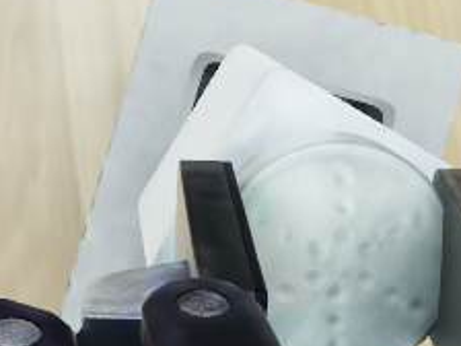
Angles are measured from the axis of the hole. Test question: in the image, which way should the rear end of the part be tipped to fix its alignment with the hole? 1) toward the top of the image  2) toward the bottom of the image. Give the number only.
1

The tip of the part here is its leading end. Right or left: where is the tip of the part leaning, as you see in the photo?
left

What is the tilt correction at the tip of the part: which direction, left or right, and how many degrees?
Right, 8.0°

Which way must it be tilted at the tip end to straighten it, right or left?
right

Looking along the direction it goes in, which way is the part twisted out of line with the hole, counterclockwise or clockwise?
It's twisted 15.0° clockwise out of line.

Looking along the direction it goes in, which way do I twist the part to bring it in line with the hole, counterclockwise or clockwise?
Twist it 15.0° counterclockwise.

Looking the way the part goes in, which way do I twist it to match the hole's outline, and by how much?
Counterclockwise, 15.0°

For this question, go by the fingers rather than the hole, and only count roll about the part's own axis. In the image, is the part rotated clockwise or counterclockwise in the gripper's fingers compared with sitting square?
clockwise

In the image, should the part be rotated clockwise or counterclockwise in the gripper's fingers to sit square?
counterclockwise

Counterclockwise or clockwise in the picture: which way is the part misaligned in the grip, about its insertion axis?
clockwise
